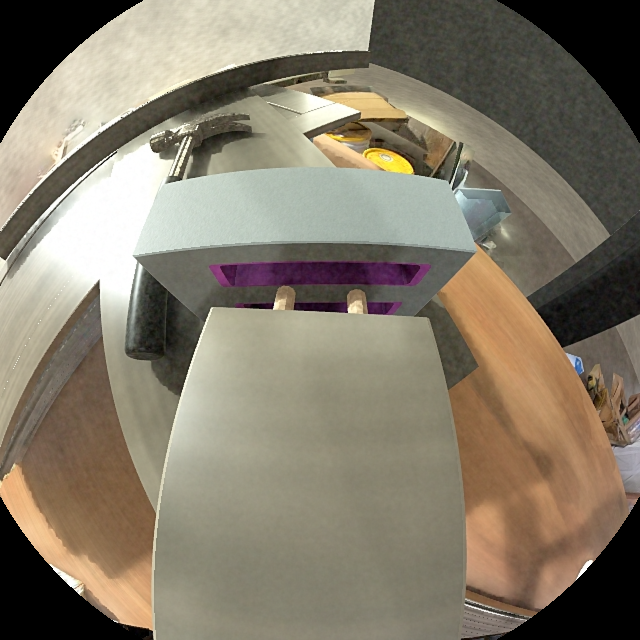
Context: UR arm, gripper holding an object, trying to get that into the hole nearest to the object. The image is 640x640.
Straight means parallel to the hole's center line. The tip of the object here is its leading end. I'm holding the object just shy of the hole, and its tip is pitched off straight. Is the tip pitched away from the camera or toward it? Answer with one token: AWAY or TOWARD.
AWAY
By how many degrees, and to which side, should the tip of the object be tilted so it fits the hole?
2.6° to the left
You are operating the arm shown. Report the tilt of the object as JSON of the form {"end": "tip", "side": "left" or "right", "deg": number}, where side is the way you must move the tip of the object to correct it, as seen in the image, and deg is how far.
{"end": "tip", "side": "left", "deg": 2.6}
